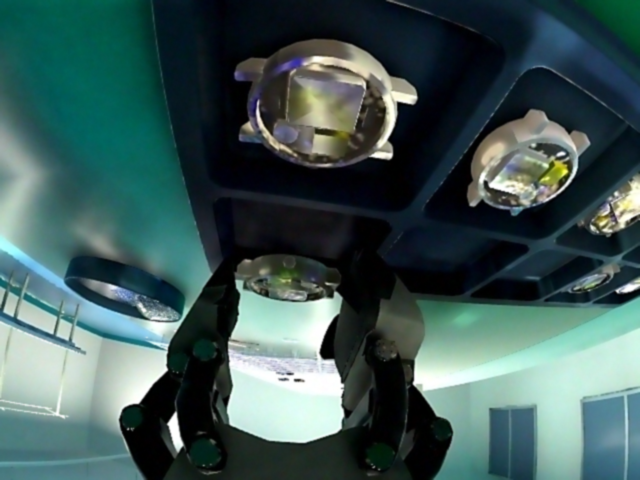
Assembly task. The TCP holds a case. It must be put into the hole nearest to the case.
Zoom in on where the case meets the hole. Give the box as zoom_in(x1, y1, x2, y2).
zoom_in(100, 120, 460, 480)
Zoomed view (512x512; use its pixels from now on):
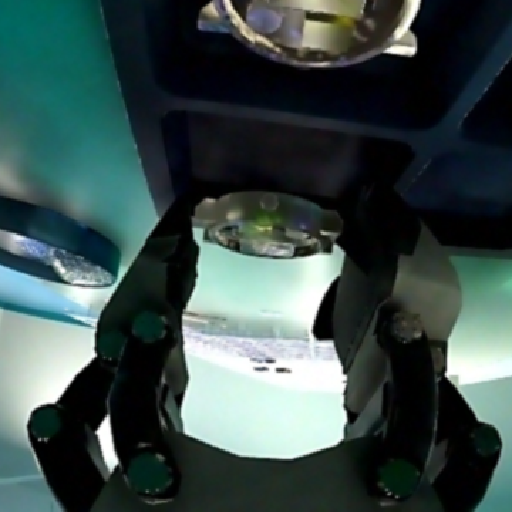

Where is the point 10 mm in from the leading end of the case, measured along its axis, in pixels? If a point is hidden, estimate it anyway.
(267,243)

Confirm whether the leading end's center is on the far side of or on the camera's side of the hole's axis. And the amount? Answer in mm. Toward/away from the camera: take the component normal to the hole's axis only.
far side, 13.8 mm

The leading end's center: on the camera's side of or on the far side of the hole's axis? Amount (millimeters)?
far side, 13.8 mm

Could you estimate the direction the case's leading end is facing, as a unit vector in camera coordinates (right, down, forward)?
[0.06, -0.89, 0.45]

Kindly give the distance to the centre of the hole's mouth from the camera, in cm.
13.0 cm

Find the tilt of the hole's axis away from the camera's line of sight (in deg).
64 degrees

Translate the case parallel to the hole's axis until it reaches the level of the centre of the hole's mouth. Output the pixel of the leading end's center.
(270,205)

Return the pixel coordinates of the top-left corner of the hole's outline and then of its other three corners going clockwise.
(159,107), (422,145), (353,236), (179,214)

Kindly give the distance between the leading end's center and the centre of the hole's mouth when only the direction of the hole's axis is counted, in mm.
2.3 mm

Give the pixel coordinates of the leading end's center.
(270,212)

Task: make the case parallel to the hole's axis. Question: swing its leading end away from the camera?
yes

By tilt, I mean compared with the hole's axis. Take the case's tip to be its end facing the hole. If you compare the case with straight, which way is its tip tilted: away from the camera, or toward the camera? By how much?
Toward the camera, 2 degrees

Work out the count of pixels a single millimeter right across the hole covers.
3.5

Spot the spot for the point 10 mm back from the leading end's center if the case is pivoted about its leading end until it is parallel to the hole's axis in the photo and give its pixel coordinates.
(267,242)

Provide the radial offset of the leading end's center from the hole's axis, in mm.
13.9 mm
